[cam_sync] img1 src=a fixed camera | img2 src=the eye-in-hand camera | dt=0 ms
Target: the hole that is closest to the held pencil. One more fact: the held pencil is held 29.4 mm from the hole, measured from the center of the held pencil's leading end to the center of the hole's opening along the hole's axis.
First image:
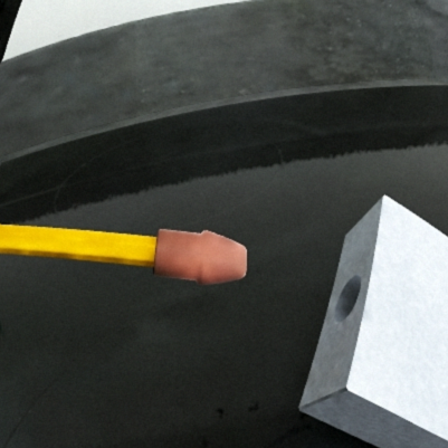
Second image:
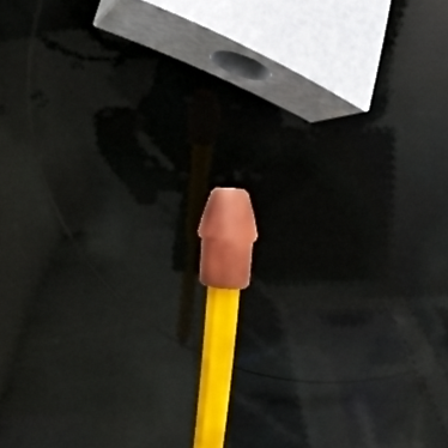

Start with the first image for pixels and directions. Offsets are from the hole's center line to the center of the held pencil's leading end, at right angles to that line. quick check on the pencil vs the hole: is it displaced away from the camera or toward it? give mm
toward the camera, 3.6 mm
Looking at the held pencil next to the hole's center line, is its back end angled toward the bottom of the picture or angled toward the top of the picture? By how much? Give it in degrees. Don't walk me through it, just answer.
Down, 19°
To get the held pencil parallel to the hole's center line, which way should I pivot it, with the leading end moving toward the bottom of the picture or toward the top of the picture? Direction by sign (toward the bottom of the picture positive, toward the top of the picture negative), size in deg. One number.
19
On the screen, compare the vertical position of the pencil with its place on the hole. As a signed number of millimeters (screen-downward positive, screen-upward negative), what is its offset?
+4.2 mm
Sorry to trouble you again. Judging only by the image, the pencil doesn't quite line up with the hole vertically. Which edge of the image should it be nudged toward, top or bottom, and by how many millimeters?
Top, 4.2 mm
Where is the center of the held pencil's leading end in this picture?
(245, 262)
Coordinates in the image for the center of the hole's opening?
(347, 298)
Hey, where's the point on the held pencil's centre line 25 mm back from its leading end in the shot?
(145, 251)
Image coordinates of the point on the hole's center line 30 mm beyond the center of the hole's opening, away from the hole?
(249, 246)
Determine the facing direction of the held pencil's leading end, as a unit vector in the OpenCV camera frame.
[0.99, 0.11, 0.02]
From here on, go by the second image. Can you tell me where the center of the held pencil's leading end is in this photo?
(230, 188)
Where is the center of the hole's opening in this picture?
(240, 65)
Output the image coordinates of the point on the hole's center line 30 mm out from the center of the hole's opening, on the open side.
(208, 182)
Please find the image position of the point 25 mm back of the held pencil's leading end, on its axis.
(223, 294)
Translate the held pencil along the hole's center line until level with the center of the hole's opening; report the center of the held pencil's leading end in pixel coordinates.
(261, 75)
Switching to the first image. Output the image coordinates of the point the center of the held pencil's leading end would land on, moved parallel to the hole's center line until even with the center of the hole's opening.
(344, 315)
